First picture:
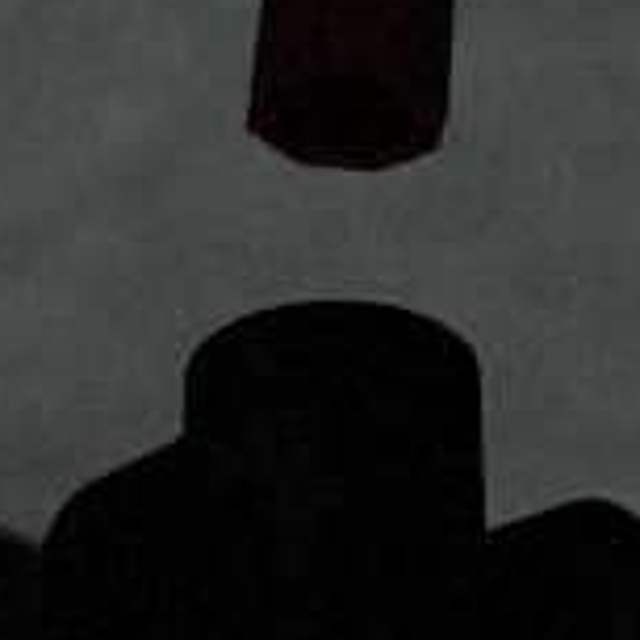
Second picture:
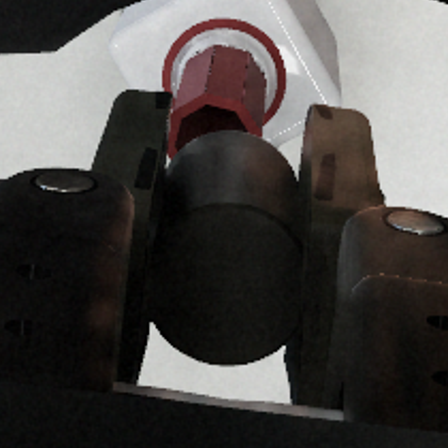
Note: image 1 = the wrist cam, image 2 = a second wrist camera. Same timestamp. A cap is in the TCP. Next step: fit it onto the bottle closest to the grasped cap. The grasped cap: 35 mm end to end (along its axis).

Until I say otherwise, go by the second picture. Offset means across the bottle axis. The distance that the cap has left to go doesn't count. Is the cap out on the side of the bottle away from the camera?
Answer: Yes
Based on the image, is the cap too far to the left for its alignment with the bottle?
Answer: No
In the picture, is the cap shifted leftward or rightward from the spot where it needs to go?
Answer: It's shifted rightward.
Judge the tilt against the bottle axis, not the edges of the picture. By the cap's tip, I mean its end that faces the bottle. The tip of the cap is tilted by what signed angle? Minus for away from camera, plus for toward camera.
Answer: -4°
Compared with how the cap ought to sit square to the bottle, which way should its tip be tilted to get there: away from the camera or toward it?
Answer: Toward it
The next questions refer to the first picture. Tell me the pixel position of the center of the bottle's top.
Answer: (347, 119)
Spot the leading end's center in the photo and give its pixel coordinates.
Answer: (333, 371)
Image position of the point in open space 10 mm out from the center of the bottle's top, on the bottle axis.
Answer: (333, 272)
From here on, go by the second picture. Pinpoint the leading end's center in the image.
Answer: (229, 199)
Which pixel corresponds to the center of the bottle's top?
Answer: (213, 141)
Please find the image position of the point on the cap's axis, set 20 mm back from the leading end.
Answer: (228, 245)
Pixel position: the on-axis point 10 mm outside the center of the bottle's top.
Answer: (209, 164)
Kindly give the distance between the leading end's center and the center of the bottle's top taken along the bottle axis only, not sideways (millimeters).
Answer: 14.1 mm
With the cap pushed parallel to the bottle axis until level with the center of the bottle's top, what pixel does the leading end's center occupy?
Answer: (234, 164)
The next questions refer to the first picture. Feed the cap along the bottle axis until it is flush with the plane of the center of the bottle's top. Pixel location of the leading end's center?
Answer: (352, 153)
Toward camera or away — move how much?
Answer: 4.0 mm toward the camera.
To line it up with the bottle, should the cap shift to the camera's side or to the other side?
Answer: the camera's side
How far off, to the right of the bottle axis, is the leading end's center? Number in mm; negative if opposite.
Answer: +0.5
